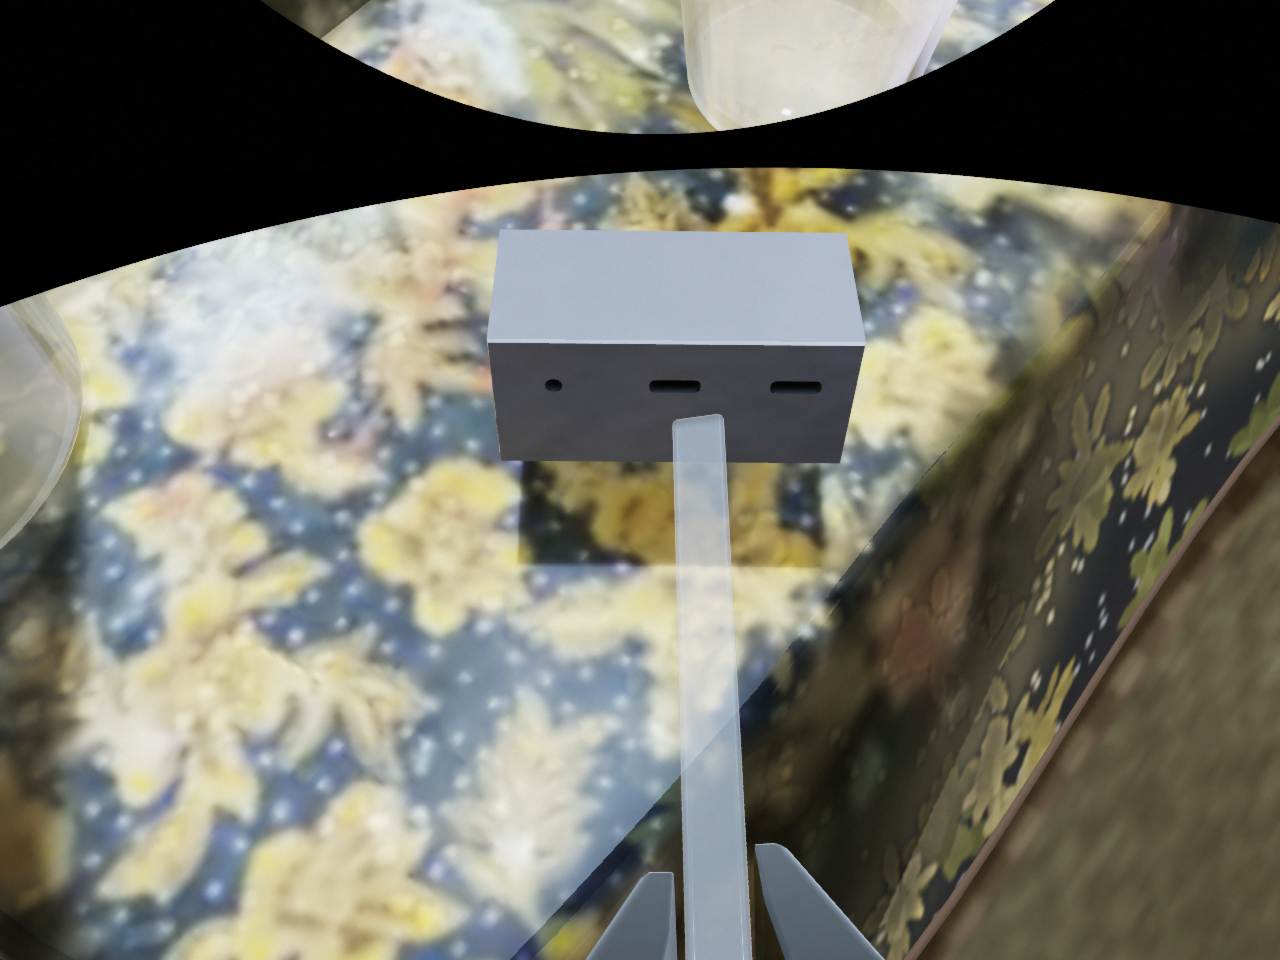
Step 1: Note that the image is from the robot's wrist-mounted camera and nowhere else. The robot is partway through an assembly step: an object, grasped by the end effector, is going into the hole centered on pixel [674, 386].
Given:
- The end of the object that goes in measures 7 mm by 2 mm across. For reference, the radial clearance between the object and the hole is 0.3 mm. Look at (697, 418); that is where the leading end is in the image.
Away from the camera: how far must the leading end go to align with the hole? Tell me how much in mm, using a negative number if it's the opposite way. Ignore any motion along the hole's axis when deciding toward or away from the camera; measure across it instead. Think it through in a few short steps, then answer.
Leading end at (697, 418), hole at (674, 386)
Gap along the axis ≈ 14.3 mm
Pushed straight in, it lands at (694, 345)
Its miss has a component of 39.9 px nearer to the camera
Scale that way ≈ 4.94 px/mm
Offset = 39.9 / 4.94 = 8.1 mm
Answer: 8.1
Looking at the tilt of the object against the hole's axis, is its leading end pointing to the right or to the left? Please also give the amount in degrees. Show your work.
Leading end at (697, 418)
50 mm back along its center line: (712, 781)
If it were straight, that would be at (712, 755)
The difference has a component of 0.3 px to the left
At about 9.06 px/mm, that's 0.3 / 9.06 = 0.0 mm
Its back end leans asin(0.0 / 50) = 0° that way
Answer: 0 degrees
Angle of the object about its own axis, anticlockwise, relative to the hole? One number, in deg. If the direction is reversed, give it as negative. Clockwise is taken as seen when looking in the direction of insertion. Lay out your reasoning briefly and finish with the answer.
Across its leading end, its midline runs from (672, 422) to (723, 415)
Matched to the hole, that would run from (672, 418) to (723, 418)
So it's rolled about 14° anticlockwise
Answer: 14
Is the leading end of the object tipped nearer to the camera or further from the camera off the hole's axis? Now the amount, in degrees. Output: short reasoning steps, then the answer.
Leading end at (697, 418)
50 mm back along its center line: (712, 781)
If it were straight, that would be at (712, 755)
The difference has a component of 30.4 px further from the camera
At about 4.18 px/mm, that's 30.4 / 4.18 = 7.3 mm
Its back end leans asin(7.3 / 50) = 8° that way, so its leading end points nearer to the camera
Answer: 8 degrees nearer
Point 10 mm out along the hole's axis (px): (676, 436)
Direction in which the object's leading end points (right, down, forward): [-0.01, -0.85, 0.53]
